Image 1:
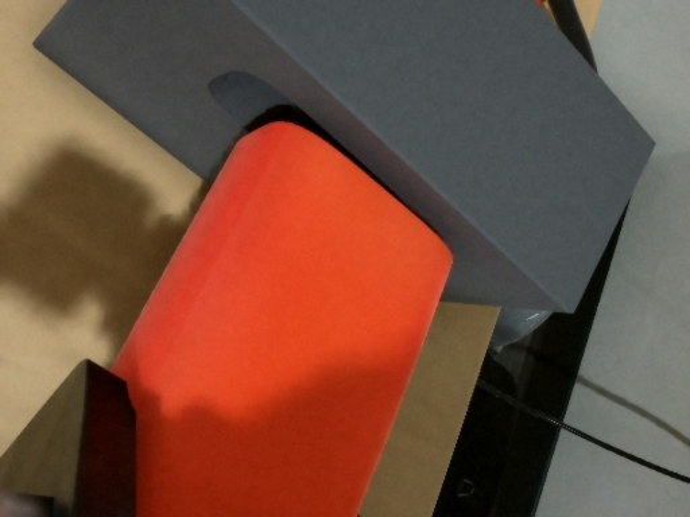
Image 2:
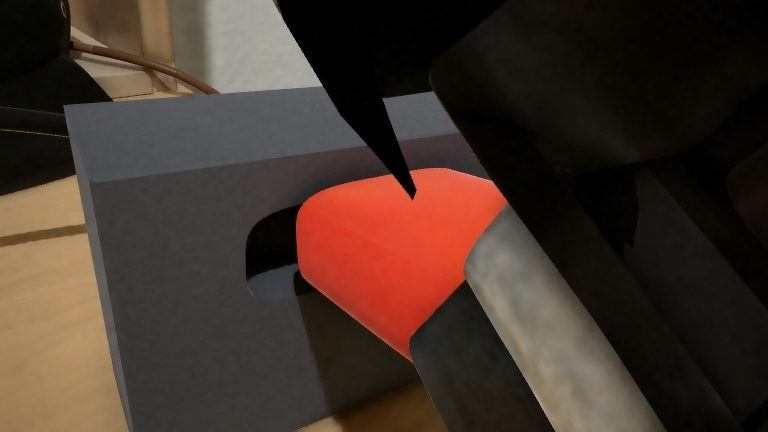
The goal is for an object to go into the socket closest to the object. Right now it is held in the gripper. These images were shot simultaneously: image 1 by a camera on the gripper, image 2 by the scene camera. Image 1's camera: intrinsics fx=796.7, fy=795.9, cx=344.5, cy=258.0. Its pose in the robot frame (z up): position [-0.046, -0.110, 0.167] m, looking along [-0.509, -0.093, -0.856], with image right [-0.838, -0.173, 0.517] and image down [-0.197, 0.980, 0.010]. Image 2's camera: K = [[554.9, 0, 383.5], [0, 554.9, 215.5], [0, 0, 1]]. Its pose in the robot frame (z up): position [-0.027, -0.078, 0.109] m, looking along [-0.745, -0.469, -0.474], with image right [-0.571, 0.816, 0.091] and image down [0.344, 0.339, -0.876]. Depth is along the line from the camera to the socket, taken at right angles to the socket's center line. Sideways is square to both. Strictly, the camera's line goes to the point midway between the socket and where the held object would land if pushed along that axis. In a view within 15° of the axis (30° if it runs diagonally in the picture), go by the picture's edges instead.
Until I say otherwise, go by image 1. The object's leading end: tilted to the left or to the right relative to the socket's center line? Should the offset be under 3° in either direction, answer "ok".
Left

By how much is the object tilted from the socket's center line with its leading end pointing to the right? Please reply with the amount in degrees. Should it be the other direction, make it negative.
-6

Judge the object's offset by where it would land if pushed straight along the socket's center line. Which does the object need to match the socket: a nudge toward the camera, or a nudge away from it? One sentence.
It needs a nudge away from the camera.

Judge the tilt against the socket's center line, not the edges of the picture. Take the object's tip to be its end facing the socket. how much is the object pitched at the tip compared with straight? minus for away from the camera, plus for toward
-11°

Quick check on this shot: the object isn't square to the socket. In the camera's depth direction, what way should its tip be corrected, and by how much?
Toward the camera, 11°
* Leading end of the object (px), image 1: (348, 203)
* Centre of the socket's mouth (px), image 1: (315, 158)
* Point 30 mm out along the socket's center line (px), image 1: (220, 306)
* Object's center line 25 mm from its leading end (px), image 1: (289, 332)
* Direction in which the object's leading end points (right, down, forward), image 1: [0.36, -0.81, 0.46]
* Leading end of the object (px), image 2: (385, 223)
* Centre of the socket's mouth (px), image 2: (342, 242)
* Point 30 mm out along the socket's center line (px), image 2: (425, 326)
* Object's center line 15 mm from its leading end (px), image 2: (429, 243)
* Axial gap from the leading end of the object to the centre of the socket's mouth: 4.6 mm
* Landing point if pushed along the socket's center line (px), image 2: (374, 213)
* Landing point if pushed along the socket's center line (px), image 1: (361, 181)

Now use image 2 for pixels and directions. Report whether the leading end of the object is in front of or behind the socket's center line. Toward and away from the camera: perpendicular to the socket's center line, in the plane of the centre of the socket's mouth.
Behind
